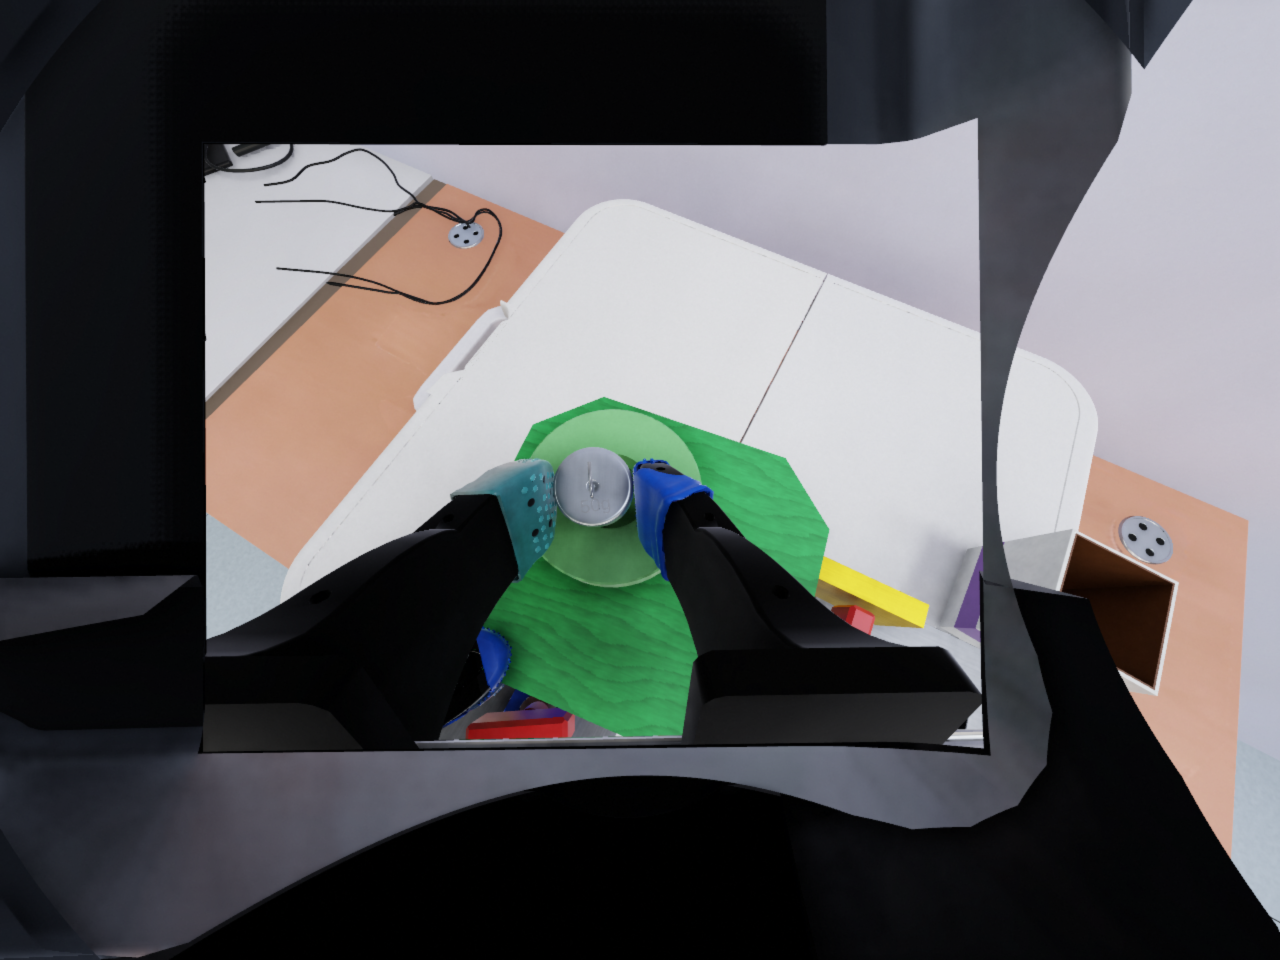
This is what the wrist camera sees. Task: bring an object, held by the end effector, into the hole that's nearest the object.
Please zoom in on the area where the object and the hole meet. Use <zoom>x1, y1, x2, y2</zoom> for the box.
<zoom>520, 440, 680, 600</zoom>
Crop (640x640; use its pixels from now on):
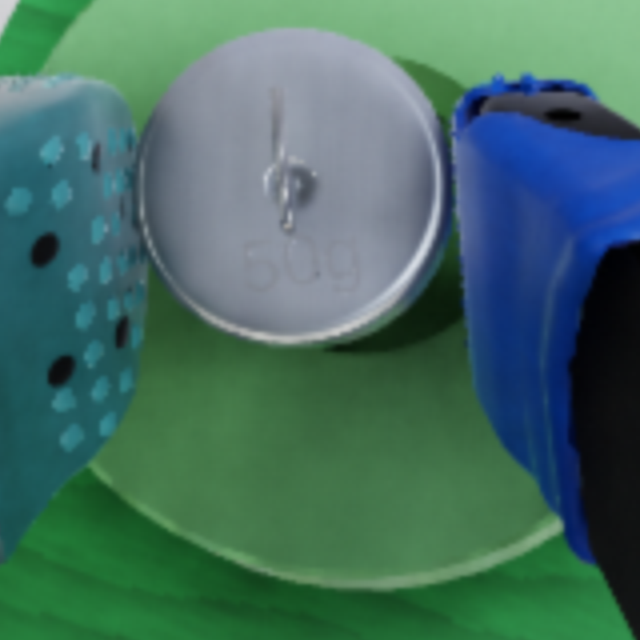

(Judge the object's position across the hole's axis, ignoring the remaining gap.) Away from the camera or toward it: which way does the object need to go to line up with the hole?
away

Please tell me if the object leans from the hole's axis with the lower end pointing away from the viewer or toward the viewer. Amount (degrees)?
away, 11 degrees

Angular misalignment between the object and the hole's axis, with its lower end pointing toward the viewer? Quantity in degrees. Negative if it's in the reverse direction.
-11
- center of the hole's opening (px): [363, 199]
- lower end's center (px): [310, 202]
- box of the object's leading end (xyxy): [167, 62, 453, 346]
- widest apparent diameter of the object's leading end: 289 px
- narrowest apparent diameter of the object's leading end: 283 px
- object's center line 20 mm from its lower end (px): [283, 176]
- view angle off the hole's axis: 18 degrees
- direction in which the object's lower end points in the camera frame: [-0.01, 0.12, 0.99]
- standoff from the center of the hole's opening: 10.3 mm
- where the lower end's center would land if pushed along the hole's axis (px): [322, 235]
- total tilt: 12 degrees
